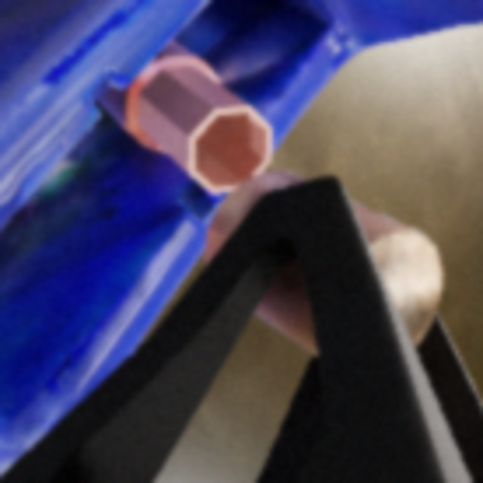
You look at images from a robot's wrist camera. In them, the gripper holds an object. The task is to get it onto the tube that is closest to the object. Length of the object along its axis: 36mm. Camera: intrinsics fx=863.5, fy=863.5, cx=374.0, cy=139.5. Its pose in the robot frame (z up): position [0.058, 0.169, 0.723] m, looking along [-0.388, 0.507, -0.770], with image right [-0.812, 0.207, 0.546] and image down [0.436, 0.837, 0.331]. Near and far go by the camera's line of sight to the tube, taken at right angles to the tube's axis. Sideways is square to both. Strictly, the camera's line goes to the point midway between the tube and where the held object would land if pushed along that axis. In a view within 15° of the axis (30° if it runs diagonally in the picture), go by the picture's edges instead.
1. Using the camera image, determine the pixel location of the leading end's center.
[261, 235]
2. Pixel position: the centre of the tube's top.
[231, 150]
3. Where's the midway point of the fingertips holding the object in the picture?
[344, 237]
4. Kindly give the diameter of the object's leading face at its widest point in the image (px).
137
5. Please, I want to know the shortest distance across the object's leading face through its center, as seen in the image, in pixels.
101
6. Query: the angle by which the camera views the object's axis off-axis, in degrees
41
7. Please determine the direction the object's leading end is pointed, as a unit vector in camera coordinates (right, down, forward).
[-0.67, -0.24, 0.70]
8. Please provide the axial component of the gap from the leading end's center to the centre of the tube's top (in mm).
26
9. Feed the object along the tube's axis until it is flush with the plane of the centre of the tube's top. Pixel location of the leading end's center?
[207, 184]
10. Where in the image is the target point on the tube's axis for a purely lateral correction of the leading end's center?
[288, 196]
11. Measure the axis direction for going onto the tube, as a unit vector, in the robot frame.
[0.00, 0.00, -1.00]
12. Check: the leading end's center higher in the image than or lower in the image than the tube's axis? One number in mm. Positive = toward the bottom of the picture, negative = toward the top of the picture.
9
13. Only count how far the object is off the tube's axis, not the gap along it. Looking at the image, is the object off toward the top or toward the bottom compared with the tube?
It's off toward the bottom of the image.
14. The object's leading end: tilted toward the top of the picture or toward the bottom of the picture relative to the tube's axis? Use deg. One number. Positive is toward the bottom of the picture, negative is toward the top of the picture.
9
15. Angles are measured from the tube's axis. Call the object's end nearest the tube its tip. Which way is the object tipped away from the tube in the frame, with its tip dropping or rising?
dropping
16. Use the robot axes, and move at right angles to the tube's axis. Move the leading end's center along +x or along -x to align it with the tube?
-x
